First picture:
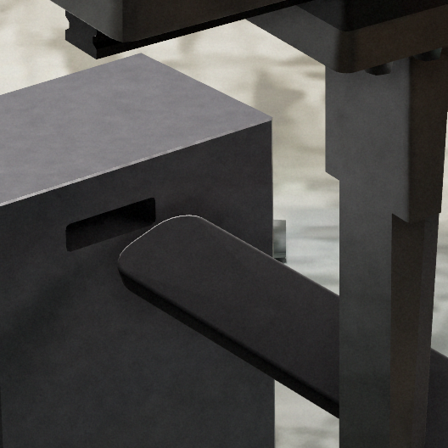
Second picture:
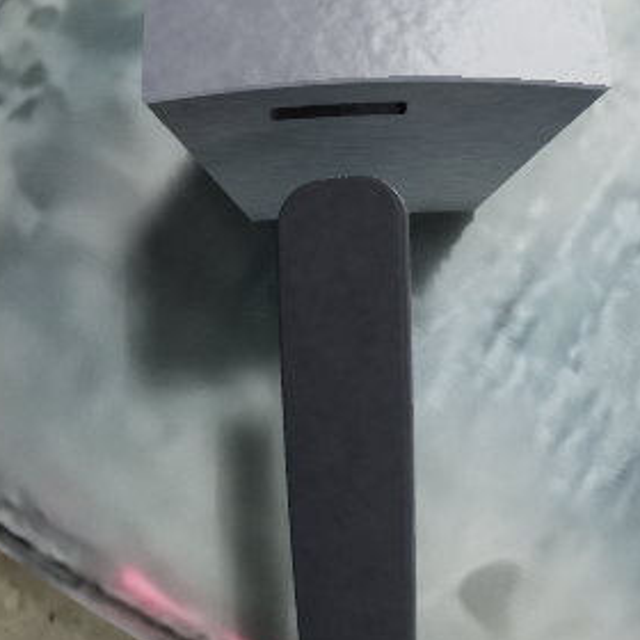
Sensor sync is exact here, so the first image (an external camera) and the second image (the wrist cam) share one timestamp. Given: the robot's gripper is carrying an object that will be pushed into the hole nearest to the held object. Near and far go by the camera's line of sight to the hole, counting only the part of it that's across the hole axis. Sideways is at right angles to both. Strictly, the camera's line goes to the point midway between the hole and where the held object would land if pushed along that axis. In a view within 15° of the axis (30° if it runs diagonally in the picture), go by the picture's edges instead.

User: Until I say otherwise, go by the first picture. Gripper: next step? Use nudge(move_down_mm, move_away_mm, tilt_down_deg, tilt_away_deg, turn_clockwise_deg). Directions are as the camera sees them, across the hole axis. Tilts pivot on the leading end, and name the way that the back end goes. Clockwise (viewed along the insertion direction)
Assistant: nudge(0.2, 0.2, -1, 1, 19)
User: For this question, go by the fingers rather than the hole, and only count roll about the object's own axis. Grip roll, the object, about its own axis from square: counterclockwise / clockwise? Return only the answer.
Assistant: counterclockwise
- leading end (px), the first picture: (146, 242)
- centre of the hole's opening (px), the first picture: (111, 224)
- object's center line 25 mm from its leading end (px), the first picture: (236, 296)
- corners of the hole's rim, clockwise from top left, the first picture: (65, 225), (155, 196), (155, 223), (66, 253)
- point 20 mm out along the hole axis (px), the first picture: (184, 265)
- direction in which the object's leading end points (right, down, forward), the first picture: [-0.52, -0.35, 0.78]
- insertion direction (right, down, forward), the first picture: [-0.54, -0.34, 0.77]
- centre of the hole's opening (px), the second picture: (338, 110)
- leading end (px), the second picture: (340, 179)
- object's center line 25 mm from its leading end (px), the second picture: (345, 372)
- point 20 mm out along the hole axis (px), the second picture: (344, 257)
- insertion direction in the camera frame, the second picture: [-0.05, -0.98, -0.17]
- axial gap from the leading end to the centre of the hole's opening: 10 mm
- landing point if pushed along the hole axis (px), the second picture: (337, 109)
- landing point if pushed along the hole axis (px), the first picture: (111, 222)
